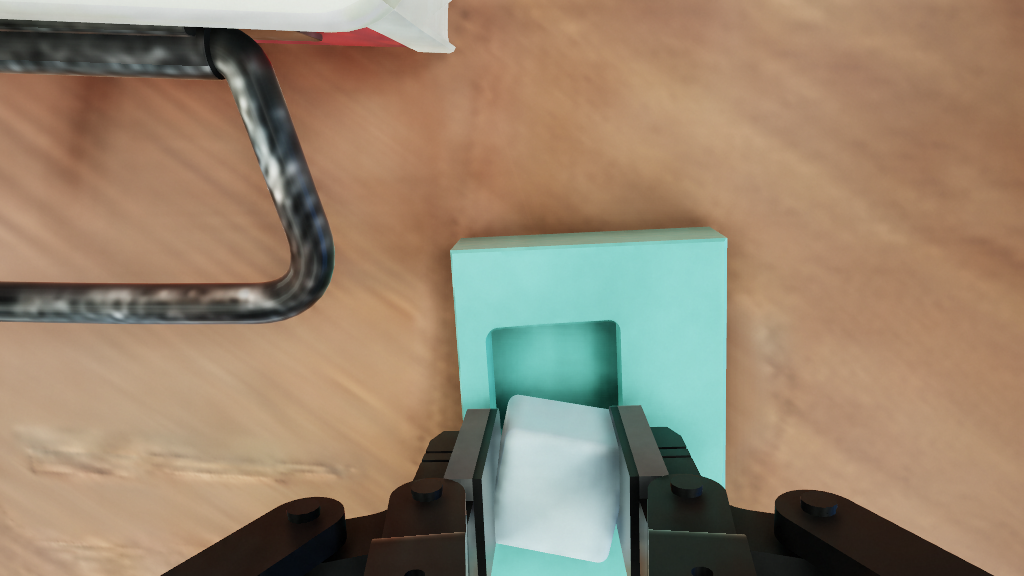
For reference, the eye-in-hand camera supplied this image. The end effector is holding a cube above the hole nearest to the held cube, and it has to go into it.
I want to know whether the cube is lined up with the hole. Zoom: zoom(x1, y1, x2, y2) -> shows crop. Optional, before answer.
zoom(360, 126, 810, 576)
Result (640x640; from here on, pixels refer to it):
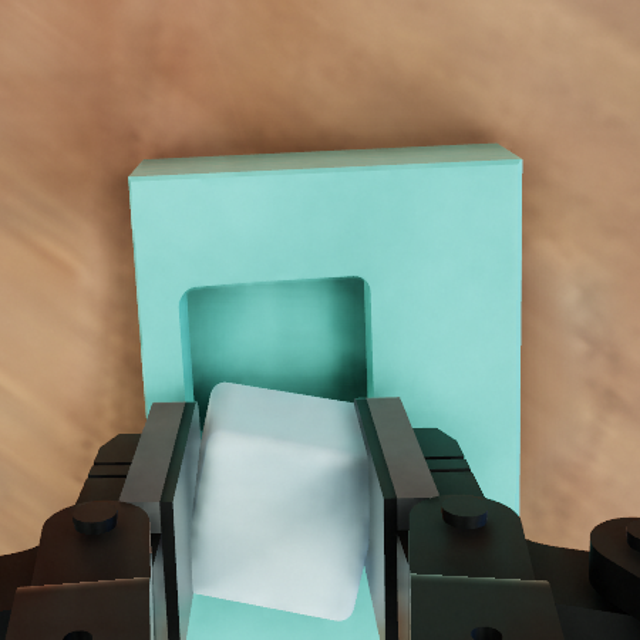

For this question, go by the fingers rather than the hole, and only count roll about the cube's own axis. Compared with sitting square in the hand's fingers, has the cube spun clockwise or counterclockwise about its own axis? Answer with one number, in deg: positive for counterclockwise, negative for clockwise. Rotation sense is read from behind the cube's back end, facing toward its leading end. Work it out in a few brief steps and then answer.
Across its leading end, its midline runs from (198, 448) to (354, 480)
Square in the fingers, that would run from (197, 465) to (356, 462)
So it's rolled about 14° clockwise
=> -14

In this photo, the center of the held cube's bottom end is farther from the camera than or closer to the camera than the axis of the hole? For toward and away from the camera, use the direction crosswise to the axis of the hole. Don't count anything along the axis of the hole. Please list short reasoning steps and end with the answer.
Leading end at (276, 464), hole at (277, 374)
Gap along the axis ≈ 4.4 mm
Pushed straight in, it lands at (276, 452)
Its miss has a component of 77.5 px farther from the camera
Scale that way ≈ 5.86 px/mm
Offset = 77.5 / 5.86 = 13.2 mm
=> farther

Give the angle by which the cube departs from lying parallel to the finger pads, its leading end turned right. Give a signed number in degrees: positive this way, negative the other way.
0

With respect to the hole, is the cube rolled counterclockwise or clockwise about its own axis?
clockwise

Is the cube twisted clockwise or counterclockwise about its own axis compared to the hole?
clockwise

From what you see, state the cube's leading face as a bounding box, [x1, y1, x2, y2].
[183, 371, 373, 555]

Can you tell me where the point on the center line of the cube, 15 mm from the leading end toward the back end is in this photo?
(277, 509)

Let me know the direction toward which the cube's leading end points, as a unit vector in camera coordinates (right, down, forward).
[0.05, -0.20, 0.98]
